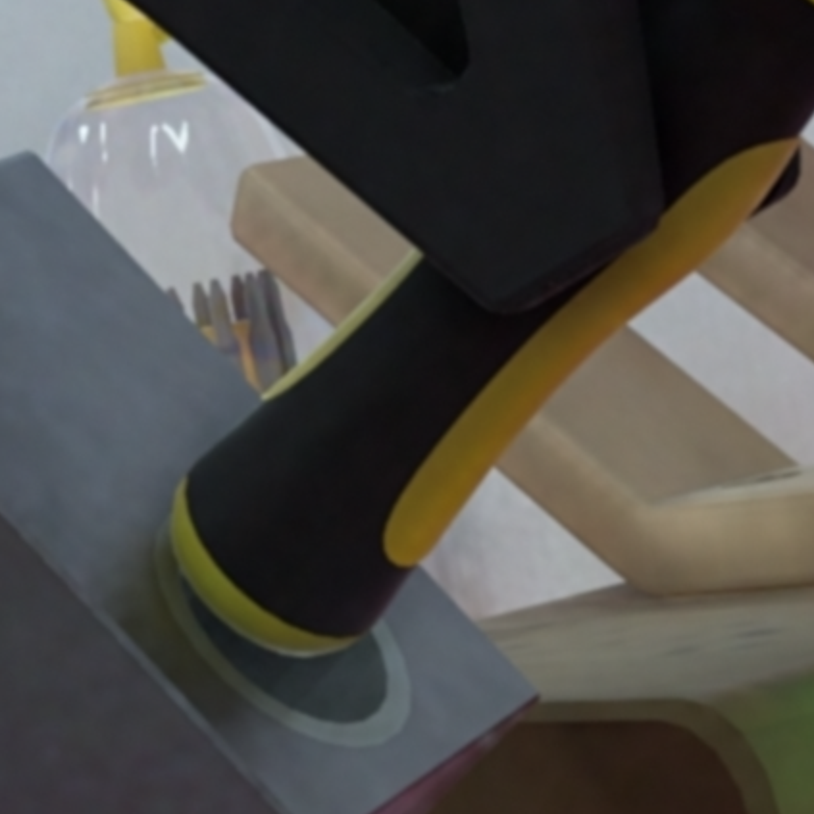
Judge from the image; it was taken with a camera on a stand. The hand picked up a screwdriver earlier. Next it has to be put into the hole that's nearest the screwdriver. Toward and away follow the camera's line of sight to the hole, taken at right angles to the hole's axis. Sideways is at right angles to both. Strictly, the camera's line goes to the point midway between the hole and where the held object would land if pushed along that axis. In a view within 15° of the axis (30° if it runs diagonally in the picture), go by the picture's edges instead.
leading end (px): [247, 585]
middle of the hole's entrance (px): [284, 623]
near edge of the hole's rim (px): [239, 673]
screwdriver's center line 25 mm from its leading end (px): [438, 372]
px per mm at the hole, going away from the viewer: 6.6
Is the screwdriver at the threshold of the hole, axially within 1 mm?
yes
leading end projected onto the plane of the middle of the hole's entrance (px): [244, 588]
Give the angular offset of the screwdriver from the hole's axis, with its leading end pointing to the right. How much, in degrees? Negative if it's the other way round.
0
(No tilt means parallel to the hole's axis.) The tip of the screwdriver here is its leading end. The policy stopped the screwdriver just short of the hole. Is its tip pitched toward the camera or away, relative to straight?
Its tip is pitched away from the camera.
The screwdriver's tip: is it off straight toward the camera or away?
Away, by 3°.
